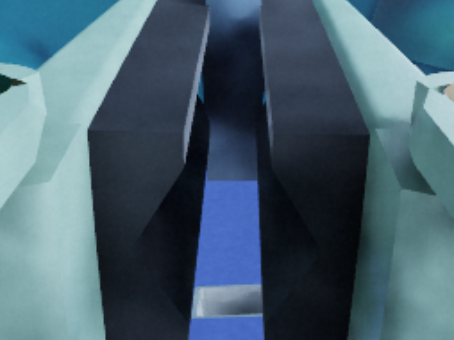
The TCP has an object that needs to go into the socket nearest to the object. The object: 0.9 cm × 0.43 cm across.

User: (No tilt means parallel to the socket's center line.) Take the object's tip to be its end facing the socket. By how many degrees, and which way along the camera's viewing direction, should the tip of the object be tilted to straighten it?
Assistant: 3° toward the camera
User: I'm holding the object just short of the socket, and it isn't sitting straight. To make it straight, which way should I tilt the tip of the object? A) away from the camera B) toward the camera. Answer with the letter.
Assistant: B
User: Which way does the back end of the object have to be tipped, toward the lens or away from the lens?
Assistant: Away from the lens
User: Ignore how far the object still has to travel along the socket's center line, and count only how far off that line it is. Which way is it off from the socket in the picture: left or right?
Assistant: Right
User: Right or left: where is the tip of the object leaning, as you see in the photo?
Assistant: left
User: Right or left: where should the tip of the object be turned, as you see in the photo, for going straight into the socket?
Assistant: right
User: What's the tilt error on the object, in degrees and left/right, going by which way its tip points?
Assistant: 5° left
